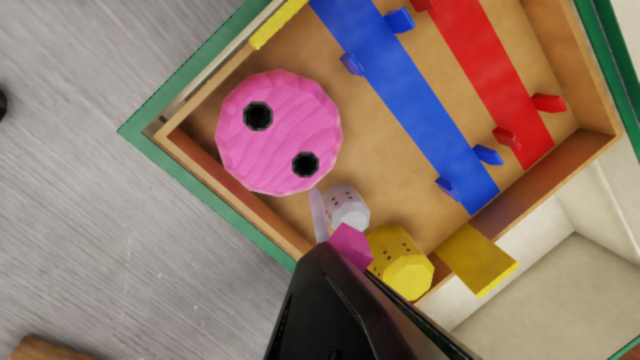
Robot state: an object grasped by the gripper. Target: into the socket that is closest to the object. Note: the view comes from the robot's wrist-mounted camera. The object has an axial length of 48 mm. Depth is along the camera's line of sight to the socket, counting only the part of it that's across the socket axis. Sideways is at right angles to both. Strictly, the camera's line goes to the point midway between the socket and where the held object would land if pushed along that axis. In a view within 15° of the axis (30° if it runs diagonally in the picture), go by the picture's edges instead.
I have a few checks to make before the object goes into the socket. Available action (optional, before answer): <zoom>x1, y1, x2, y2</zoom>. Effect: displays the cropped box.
<zoom>240, 130, 350, 240</zoom>
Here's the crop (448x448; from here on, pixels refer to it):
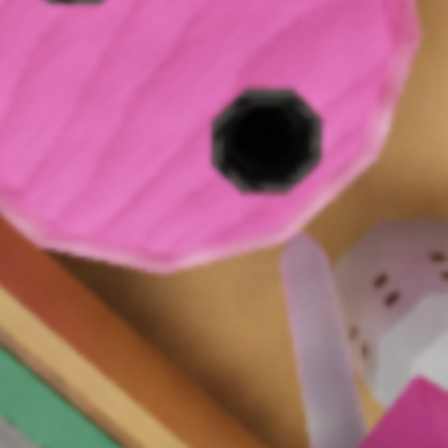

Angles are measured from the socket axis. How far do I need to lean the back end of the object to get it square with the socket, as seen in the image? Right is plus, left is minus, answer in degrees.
7°

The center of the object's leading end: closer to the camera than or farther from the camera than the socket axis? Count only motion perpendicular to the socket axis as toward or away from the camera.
farther

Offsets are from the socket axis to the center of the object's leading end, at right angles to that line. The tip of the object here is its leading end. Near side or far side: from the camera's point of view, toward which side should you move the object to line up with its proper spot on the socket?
Near side

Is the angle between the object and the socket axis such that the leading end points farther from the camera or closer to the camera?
closer

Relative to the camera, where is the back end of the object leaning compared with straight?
Away from the camera
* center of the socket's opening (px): (267,141)
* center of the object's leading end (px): (299,240)
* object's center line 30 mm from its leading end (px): (341,447)
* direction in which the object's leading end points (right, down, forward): [-0.11, -0.44, 0.89]
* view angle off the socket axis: 20°
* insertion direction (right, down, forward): [-0.20, -0.35, 0.91]
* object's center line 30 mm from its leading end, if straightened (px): (381,409)
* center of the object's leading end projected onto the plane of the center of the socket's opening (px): (286,214)
